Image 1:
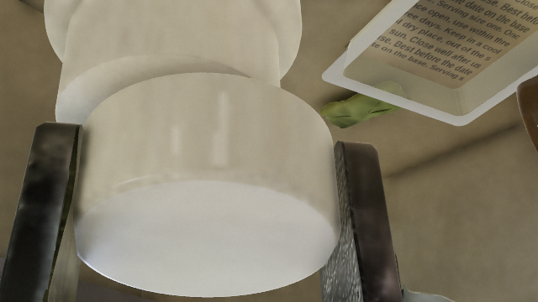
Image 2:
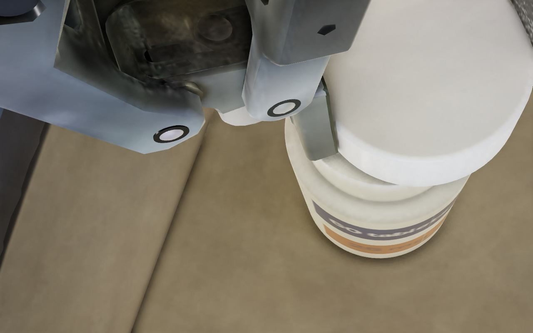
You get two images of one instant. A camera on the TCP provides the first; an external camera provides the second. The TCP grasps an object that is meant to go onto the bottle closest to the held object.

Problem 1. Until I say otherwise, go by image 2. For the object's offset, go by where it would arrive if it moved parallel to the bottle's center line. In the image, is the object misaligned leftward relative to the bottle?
No

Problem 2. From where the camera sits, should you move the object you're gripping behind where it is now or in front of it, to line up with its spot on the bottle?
In front

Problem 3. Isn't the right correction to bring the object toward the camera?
Yes
